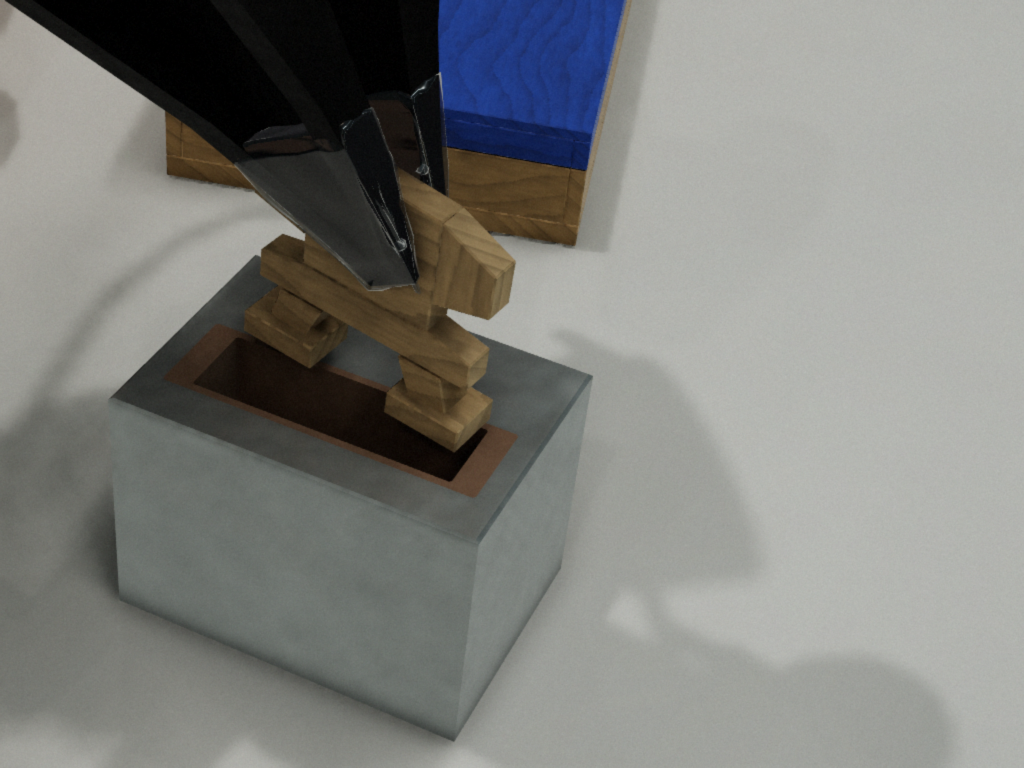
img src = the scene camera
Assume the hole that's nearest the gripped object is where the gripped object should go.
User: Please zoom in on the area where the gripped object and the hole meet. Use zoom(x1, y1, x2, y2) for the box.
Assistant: zoom(30, 30, 640, 640)
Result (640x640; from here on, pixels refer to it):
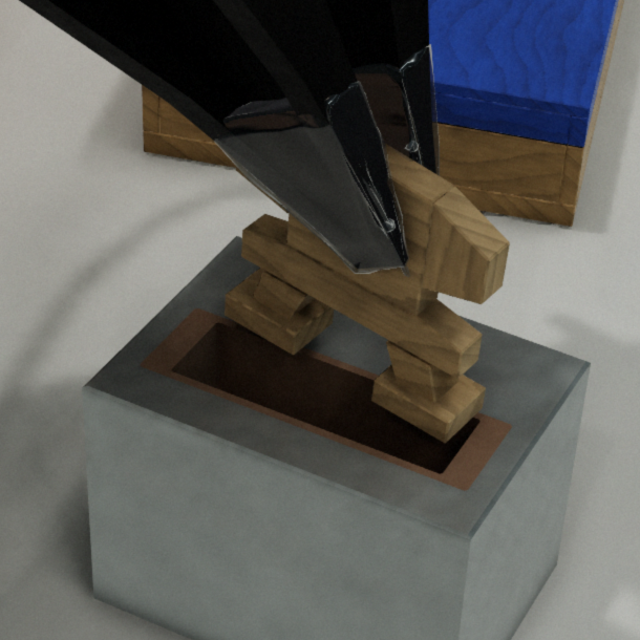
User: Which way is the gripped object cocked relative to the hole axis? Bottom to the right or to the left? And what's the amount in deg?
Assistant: left, 2°
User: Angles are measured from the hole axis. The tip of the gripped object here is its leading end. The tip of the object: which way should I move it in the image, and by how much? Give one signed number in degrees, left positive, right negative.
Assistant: -2°
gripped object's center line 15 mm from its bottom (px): (358, 294)
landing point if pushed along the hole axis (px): (350, 377)
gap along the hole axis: 3.4 mm
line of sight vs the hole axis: 49°
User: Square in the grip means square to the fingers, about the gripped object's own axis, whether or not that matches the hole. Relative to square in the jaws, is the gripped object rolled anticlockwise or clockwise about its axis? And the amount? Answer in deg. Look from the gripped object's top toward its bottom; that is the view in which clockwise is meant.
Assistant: anticlockwise, 1°
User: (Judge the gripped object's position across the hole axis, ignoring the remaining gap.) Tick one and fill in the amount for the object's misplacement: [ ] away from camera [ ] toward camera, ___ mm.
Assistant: Away from camera, 5.0 mm
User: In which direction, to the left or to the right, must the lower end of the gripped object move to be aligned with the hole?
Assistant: left
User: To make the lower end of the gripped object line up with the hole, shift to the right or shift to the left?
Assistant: left
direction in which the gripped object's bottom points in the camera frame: [-0.13, 0.72, 0.68]
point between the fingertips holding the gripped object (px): (391, 254)
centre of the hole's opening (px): (325, 395)
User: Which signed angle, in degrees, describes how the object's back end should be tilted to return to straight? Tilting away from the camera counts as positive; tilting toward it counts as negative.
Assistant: +4°
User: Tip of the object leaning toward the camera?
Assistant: No
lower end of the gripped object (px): (351, 361)
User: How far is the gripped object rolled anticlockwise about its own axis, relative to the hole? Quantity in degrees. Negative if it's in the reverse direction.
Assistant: -9
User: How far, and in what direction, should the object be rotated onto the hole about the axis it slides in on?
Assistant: 9 degrees counterclockwise
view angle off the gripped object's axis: 47°
